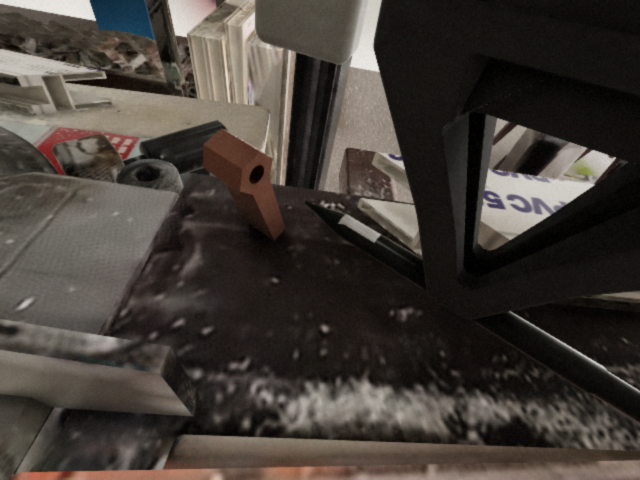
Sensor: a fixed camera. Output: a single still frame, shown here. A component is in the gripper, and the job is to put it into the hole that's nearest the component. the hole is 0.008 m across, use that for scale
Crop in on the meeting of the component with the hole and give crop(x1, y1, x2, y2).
crop(220, 100, 400, 280)
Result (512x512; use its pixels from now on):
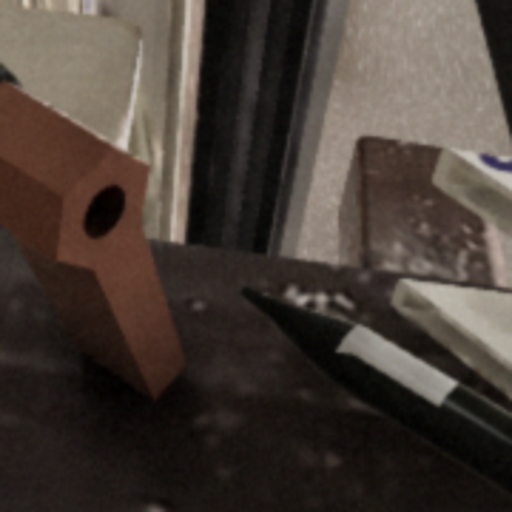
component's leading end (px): [243, 290]
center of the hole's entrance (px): [104, 212]
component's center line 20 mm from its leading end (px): [359, 362]
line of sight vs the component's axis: 63°
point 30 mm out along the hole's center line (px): [279, 323]
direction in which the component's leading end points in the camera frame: [-0.78, -0.51, 0.36]
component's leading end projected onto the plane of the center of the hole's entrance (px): [139, 225]
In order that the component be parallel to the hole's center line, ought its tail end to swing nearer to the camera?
no
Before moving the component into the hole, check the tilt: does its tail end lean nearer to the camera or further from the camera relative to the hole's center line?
nearer
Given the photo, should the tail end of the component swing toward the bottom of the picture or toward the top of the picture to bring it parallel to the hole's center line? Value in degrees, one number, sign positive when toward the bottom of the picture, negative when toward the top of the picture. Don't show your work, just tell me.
1
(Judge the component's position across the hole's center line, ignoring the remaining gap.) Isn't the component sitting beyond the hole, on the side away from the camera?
Yes
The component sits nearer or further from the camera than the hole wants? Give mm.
Further, 9 mm.
